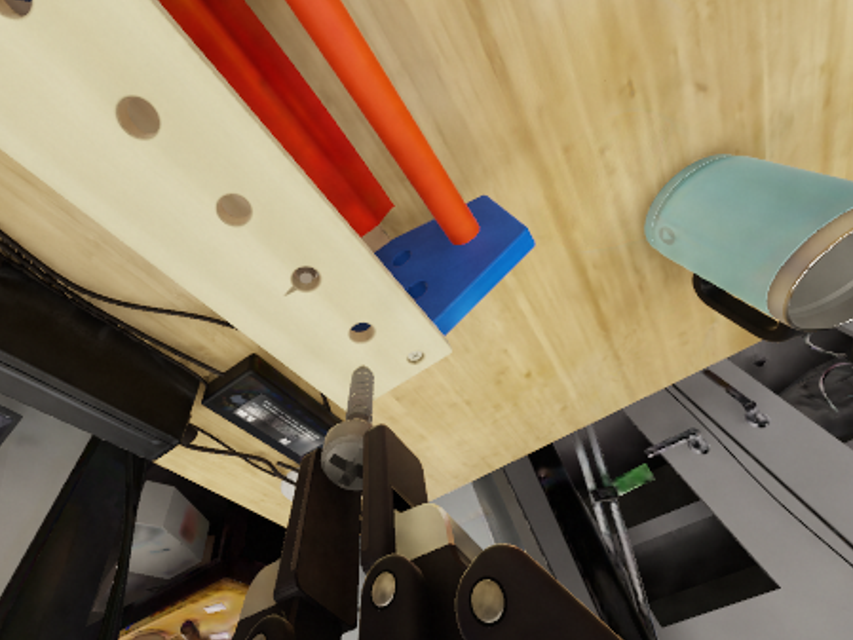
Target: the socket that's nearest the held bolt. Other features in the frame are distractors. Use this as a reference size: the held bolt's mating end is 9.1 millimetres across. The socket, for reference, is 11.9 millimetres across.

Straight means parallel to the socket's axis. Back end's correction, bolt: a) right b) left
a

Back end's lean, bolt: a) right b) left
b

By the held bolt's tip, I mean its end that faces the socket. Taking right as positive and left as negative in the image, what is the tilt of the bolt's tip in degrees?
8°

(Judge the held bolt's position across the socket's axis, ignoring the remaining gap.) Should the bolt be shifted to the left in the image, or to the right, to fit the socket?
It should be shifted to the right.

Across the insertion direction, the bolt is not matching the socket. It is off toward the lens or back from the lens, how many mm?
Toward the lens, 3.7 mm.

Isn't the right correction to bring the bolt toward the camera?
No

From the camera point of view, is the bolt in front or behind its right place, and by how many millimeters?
In front, 3.7 mm

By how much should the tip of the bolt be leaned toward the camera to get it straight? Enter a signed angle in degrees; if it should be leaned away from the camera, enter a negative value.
15°

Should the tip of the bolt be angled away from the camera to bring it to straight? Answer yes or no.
no

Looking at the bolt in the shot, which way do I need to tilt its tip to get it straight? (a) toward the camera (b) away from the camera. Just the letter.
a
